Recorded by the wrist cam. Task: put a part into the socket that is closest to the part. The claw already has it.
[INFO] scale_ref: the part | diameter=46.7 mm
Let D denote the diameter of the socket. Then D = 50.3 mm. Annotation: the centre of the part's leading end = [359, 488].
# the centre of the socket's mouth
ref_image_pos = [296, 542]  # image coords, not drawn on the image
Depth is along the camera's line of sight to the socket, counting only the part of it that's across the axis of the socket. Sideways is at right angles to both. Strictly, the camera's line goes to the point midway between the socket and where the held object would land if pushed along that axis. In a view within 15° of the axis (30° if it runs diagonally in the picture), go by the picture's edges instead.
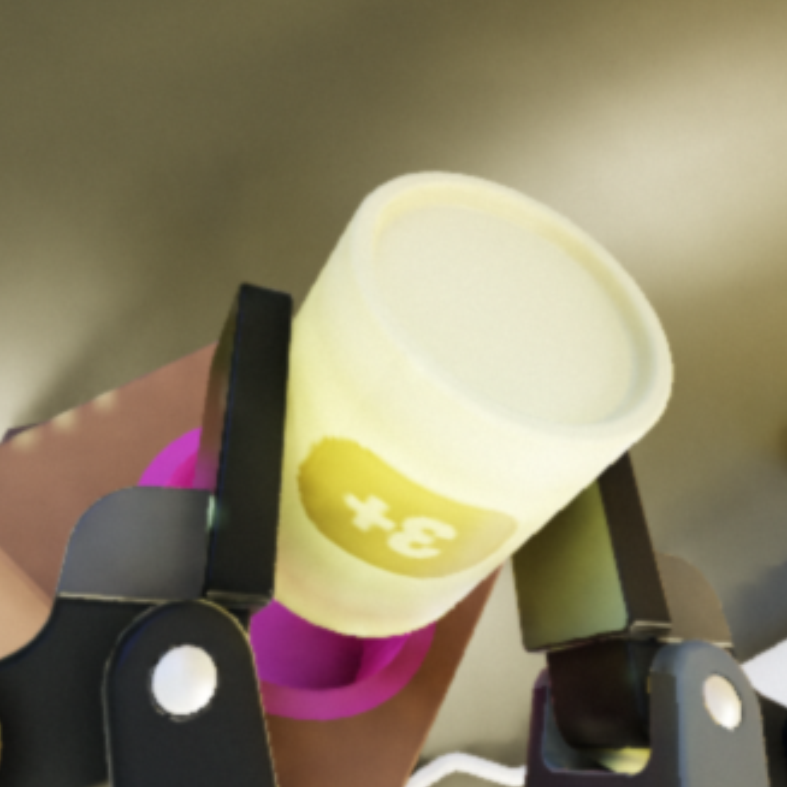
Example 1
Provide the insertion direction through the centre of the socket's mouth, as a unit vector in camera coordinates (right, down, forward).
[-0.44, 0.70, 0.56]
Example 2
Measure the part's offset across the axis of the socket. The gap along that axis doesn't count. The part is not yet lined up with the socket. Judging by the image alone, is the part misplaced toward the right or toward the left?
Toward the right
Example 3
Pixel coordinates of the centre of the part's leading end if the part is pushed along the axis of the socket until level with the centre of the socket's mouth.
[316, 544]
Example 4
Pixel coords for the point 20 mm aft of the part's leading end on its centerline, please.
[408, 426]
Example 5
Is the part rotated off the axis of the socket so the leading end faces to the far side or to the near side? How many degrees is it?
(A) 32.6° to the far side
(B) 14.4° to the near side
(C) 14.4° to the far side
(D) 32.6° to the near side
C
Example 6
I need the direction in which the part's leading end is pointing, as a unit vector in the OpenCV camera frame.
[-0.33, 0.57, 0.75]
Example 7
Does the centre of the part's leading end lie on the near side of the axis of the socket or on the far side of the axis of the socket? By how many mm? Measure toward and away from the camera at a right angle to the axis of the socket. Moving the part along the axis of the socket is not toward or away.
Far side, 2.5 mm
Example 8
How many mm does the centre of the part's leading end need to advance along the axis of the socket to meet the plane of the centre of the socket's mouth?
17.2 mm
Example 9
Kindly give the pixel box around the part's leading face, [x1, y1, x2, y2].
[218, 373, 484, 636]
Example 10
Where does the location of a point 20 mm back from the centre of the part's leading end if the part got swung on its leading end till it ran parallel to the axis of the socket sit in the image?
[421, 408]
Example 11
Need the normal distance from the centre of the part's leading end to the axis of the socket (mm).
4.0 mm
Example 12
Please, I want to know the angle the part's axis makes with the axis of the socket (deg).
14.4°
